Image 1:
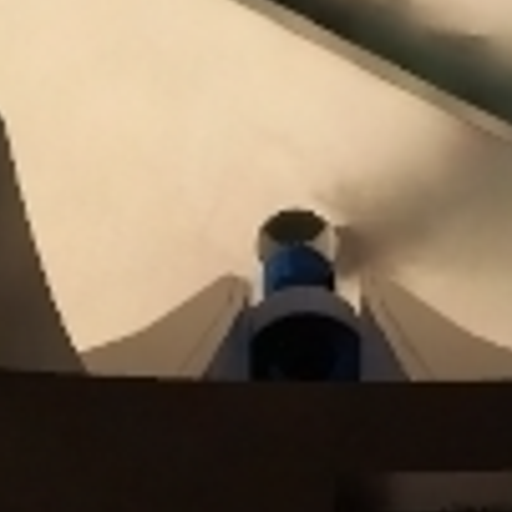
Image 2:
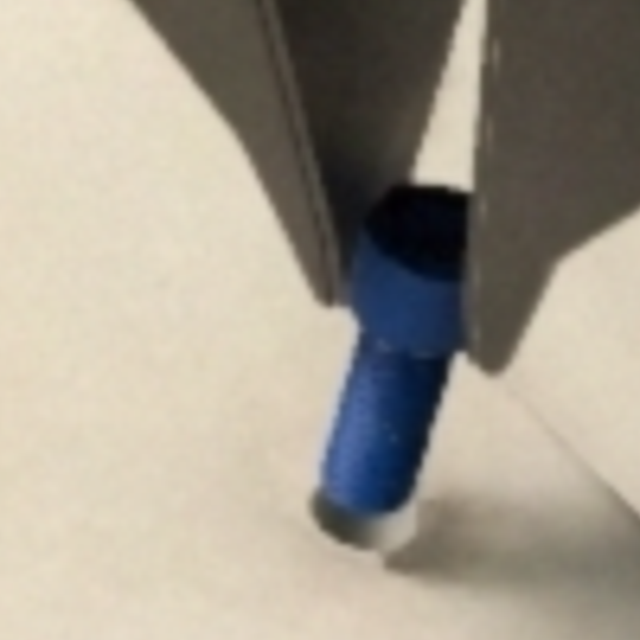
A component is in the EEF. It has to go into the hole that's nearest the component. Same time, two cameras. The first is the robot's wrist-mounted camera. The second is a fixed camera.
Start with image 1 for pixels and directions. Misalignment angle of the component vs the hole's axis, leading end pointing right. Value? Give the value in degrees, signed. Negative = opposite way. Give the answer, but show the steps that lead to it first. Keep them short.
Leading end at [298, 275]
20 mm back along its center line: [304, 340]
If it were straight, that would be at [304, 337]
The difference has a component of 1.0 px left
At about 10.1 px/mm, that's 1.0 / 10.1 = 0.1 mm
Its tail end leans asin(0.1 / 20) = 0° that way
Answer: 0
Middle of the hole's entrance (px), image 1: [296, 245]
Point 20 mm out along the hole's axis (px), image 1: [302, 302]
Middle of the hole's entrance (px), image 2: [363, 512]
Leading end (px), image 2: [366, 483]
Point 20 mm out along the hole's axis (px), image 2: [416, 335]
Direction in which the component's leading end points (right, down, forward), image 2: [-0.17, 0.74, 0.66]
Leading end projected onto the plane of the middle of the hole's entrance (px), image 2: [353, 526]
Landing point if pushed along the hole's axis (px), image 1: [296, 261]
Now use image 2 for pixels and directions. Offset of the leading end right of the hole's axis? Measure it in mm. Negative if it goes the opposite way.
-0.4
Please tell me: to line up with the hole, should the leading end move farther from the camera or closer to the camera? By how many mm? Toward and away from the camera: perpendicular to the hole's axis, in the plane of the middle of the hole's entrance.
Farther, 2.0 mm
